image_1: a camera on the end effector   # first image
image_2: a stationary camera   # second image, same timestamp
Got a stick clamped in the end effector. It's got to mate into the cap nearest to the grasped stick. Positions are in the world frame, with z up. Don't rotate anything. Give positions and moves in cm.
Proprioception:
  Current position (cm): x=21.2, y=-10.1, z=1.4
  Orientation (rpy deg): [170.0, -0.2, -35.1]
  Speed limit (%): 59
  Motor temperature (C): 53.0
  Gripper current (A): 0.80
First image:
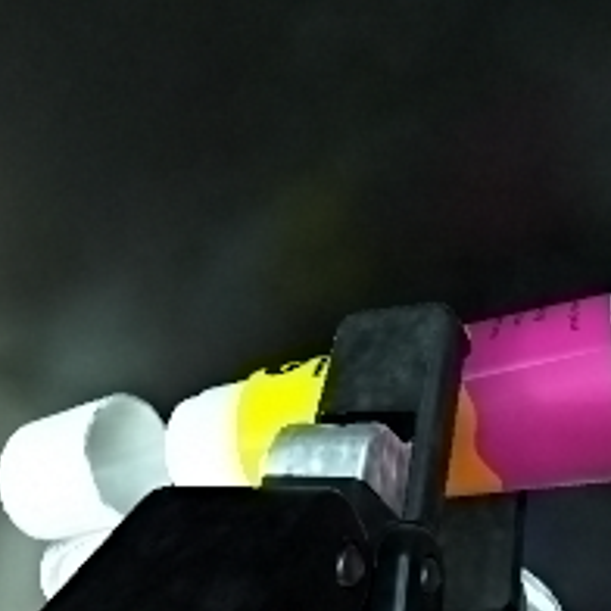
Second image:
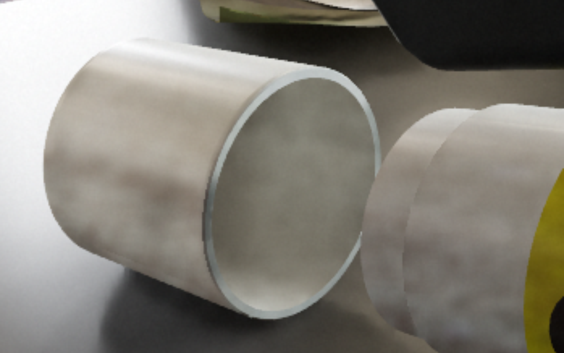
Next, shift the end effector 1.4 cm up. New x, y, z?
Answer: x=21.2, y=-10.1, z=2.8
